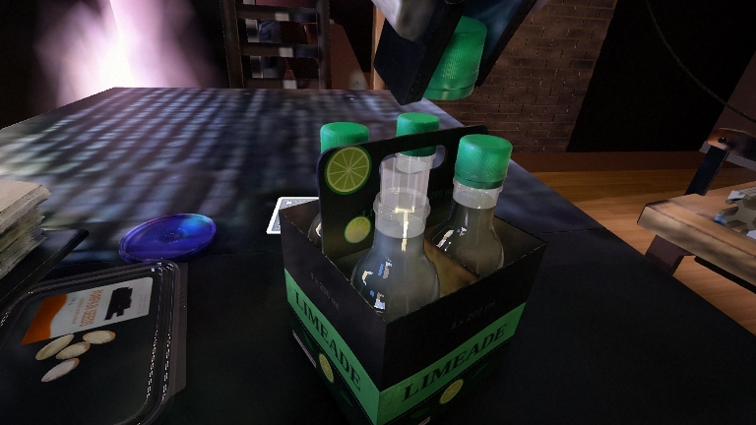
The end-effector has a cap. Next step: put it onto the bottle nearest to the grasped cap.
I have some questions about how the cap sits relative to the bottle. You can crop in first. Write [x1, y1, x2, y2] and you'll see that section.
[350, 20, 530, 200]
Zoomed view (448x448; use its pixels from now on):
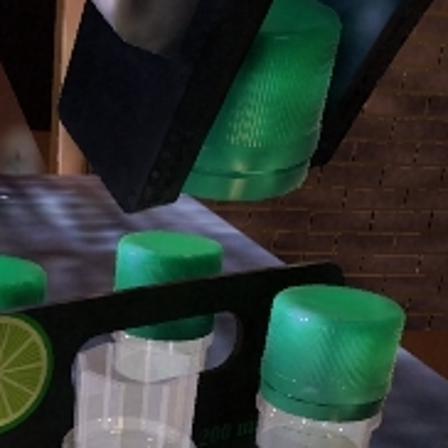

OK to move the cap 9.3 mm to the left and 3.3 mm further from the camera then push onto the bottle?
No. Tilt the cap's tail end 13° further from the camera, pivoting on its leading end. Then make that move, and slide it straight on.

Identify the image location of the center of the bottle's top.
x=137, y=363

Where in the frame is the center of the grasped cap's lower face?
x=218, y=163

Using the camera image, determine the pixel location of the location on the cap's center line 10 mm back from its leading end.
x=229, y=92

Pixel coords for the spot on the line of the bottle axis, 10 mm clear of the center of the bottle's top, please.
x=142, y=306

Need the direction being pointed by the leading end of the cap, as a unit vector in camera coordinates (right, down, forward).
[-0.04, 0.73, 0.68]

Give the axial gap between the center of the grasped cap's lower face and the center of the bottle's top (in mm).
33.4

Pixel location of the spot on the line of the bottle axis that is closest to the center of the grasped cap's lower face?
x=155, y=156

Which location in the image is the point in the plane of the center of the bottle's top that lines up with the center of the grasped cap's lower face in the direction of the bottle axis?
x=192, y=375
